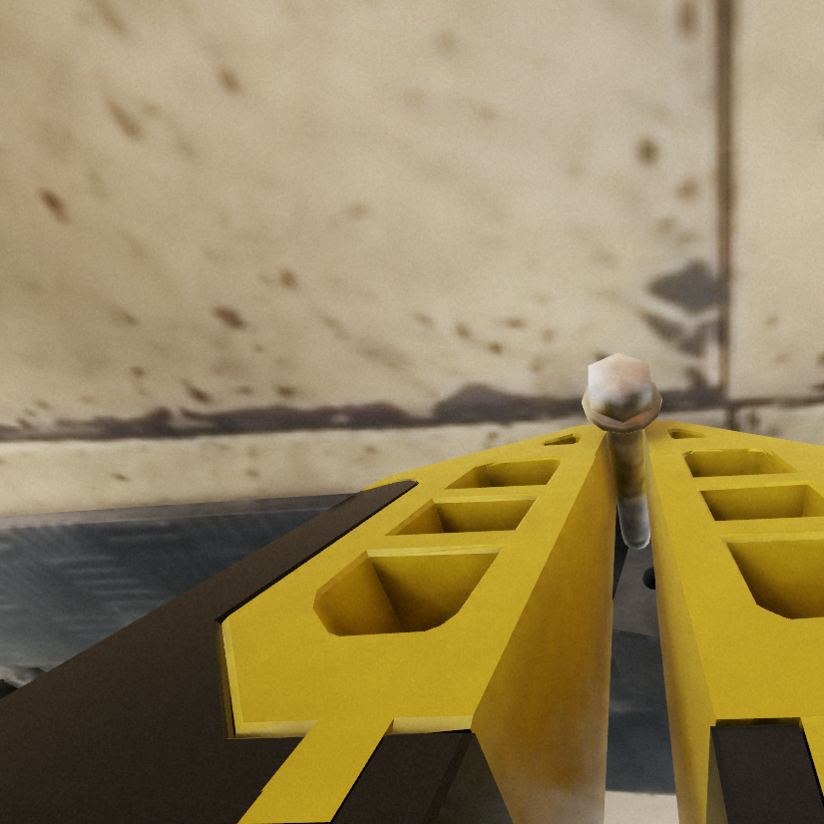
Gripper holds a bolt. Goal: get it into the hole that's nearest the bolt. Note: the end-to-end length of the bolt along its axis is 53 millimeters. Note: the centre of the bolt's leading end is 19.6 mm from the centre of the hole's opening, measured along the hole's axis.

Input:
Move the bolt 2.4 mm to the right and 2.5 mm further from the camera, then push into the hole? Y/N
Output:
No. Swing the bolt's rear end 3° to the left and 16° further from the camera, pivoting on its leading end. Then make that move, and slide it straight in.
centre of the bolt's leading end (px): (636, 536)
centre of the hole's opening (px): (656, 577)
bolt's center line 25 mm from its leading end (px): (630, 479)
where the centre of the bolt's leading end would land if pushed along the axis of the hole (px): (648, 589)
